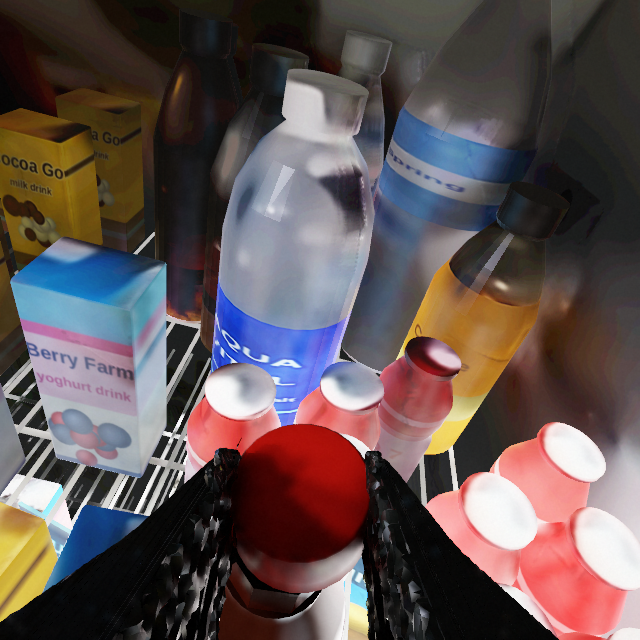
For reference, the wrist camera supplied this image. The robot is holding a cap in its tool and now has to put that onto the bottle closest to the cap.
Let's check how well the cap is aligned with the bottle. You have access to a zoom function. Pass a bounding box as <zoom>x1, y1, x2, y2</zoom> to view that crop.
<zoom>160, 370, 430, 640</zoom>
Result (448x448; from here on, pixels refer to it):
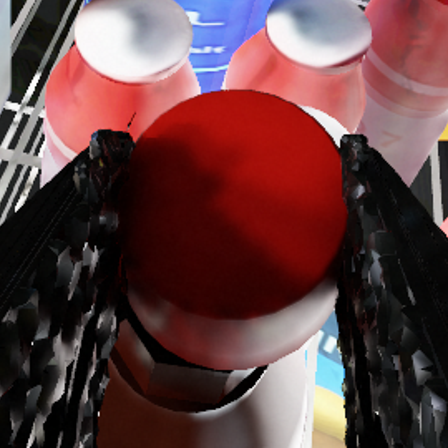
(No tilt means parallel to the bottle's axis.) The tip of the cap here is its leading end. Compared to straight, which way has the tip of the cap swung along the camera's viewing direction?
Away from the camera
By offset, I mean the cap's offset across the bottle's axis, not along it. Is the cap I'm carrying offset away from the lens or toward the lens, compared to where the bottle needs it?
It's offset away from the lens.
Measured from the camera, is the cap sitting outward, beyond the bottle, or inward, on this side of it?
Outward
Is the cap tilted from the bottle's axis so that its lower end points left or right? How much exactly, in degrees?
8 deg right
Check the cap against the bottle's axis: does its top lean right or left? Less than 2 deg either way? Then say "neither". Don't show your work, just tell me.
Left
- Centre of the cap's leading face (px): (234, 241)
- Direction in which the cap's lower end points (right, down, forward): [-0.03, 0.71, 0.71]
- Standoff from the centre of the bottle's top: 5 mm
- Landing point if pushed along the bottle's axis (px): (227, 259)
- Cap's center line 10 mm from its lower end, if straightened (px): (249, 202)
